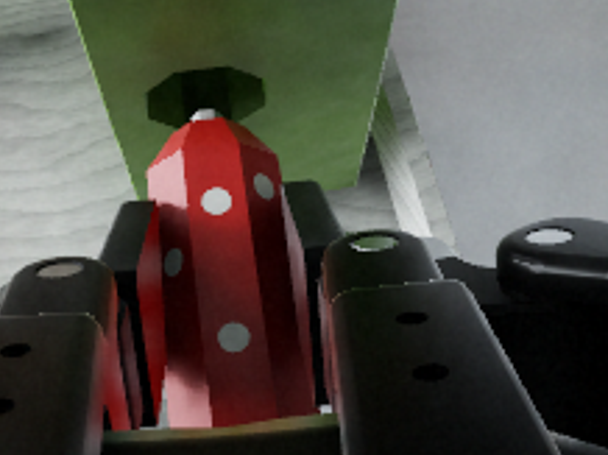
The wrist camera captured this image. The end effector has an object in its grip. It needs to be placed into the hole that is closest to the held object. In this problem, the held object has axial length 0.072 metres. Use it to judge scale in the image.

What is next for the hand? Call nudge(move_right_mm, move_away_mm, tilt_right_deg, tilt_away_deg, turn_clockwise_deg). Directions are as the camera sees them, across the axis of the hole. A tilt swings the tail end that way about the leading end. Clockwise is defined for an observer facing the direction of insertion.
nudge(0.2, 3.3, 0, 3, 0)
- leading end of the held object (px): (206, 116)
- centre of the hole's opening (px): (205, 100)
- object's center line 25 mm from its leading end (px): (222, 245)
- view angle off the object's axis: 59°
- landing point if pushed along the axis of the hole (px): (203, 91)
